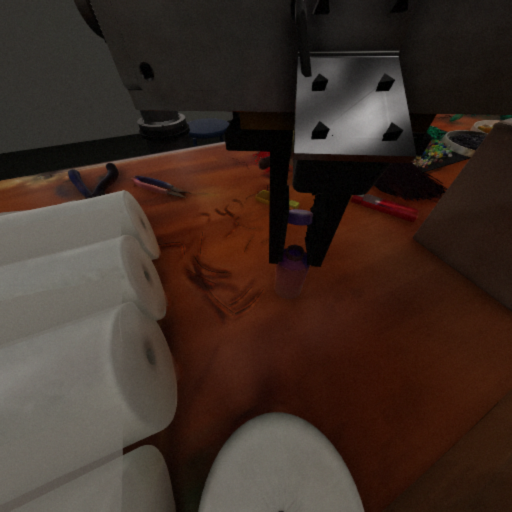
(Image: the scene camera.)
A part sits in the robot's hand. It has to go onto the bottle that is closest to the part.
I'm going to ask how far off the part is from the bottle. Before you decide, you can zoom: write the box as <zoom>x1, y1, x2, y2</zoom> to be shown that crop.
<zoom>240, 190, 340, 290</zoom>
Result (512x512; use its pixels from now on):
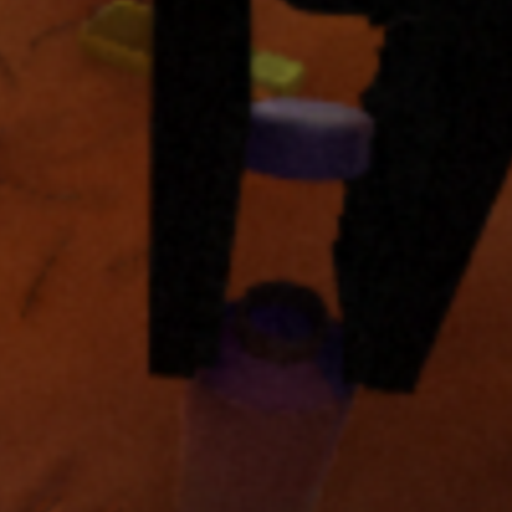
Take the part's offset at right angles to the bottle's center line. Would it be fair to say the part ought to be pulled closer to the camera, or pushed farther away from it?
pulled
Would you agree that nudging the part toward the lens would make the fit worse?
No
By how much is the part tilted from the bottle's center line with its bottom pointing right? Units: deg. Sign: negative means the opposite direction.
4
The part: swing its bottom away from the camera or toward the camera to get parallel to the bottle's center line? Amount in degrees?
away, 22°
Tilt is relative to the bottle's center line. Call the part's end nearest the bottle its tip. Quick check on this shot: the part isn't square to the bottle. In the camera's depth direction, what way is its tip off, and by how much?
Toward the camera, 22°
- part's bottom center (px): (299, 165)
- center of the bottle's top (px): (283, 313)
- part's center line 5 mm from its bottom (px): (304, 128)
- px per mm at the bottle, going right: 7.2
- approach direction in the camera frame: [0.01, 0.65, 0.76]
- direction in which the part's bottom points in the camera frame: [-0.03, 0.89, 0.46]
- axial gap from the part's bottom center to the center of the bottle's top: 18 mm
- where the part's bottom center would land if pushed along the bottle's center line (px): (280, 259)
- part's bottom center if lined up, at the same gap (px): (303, 220)
